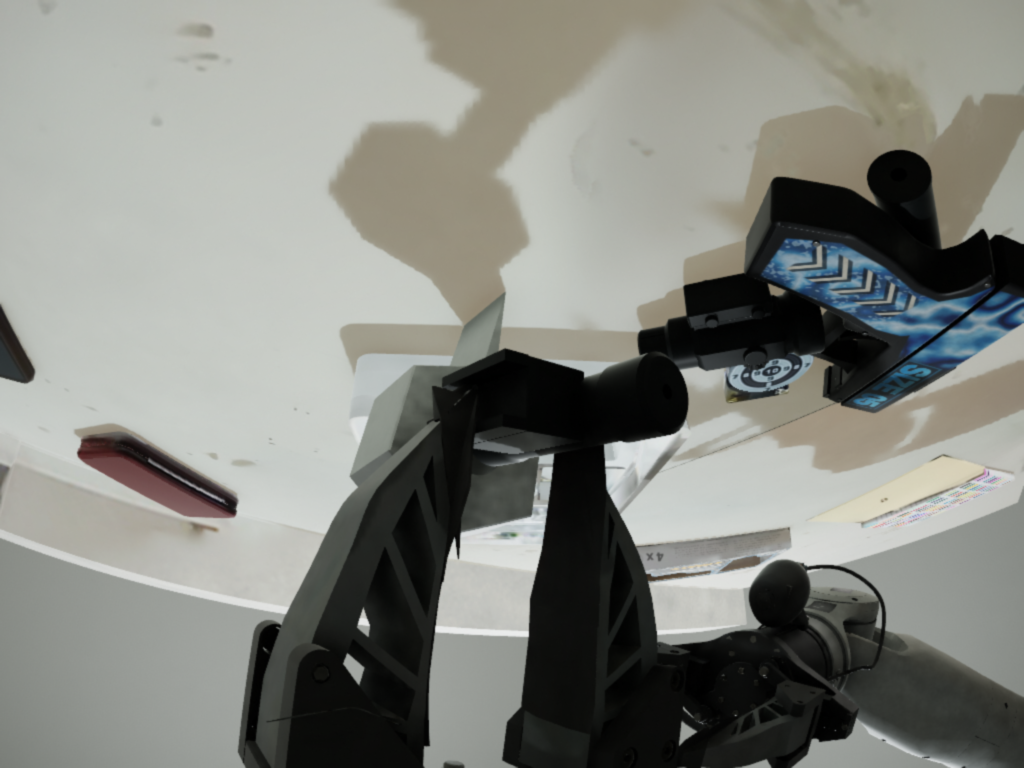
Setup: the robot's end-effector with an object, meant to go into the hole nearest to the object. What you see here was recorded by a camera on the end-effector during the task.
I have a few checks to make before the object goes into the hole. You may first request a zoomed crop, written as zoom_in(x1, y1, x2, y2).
zoom_in(400, 310, 660, 570)
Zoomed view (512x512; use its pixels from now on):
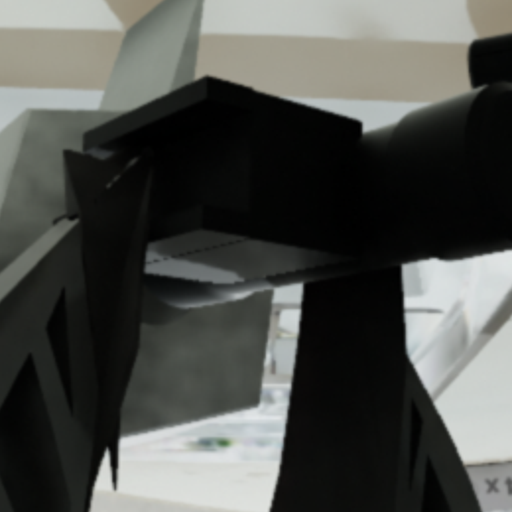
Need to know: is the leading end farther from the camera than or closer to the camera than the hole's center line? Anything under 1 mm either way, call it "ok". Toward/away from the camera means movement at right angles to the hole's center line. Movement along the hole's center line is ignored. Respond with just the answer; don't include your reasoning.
Closer
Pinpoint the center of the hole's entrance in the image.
(147, 260)
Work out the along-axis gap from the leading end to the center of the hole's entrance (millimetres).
10.6 mm
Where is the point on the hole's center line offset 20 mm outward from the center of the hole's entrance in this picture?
(226, 216)
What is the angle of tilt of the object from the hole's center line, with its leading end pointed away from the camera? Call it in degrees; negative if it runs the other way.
9
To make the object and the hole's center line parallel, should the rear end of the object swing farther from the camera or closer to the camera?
Farther
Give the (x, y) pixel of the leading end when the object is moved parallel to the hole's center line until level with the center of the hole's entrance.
(137, 272)
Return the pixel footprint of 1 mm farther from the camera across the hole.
4.8
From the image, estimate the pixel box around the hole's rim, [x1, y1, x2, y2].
[90, 198, 200, 325]
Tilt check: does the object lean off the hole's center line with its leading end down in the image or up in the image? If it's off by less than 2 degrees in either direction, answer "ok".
Up
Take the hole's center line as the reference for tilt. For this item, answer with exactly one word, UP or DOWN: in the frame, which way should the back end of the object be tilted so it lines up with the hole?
UP
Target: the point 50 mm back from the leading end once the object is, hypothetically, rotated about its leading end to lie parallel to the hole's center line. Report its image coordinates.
(433, 109)
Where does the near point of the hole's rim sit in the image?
(100, 286)
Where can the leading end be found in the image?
(177, 250)
